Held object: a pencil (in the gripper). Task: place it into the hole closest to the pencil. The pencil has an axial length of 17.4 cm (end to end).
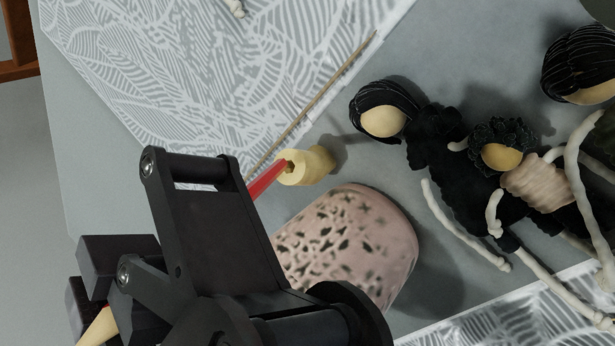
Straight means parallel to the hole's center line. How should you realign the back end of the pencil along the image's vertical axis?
Tilt it up

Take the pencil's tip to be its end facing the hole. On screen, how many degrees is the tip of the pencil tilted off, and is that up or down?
15°, up

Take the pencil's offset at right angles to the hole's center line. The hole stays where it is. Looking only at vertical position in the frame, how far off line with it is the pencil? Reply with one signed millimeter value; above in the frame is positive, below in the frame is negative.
+1.6 mm

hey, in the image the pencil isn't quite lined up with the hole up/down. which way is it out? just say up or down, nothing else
up

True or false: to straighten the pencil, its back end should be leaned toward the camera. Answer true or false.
false

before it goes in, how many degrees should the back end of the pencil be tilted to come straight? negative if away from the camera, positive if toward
-14°
